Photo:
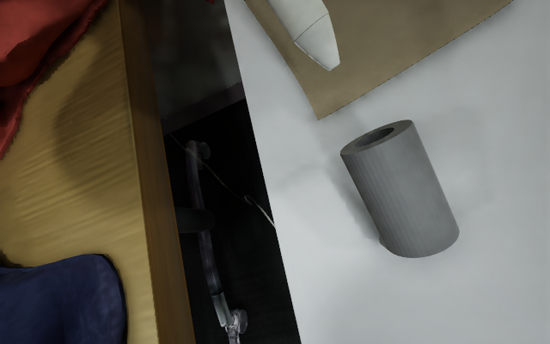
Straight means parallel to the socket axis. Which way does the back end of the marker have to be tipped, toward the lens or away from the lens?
Away from the lens
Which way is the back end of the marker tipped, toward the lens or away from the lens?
Toward the lens
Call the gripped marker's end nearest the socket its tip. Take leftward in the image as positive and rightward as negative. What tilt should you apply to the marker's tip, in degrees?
6°
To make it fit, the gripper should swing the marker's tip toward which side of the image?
Left
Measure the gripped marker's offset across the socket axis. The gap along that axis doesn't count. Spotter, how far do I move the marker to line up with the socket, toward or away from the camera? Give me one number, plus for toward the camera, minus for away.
-8.6 mm
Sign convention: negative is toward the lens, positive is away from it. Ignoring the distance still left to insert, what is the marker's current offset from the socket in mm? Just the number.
-8.6
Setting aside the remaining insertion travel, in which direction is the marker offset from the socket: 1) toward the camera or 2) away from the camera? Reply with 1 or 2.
1
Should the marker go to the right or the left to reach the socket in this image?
The right
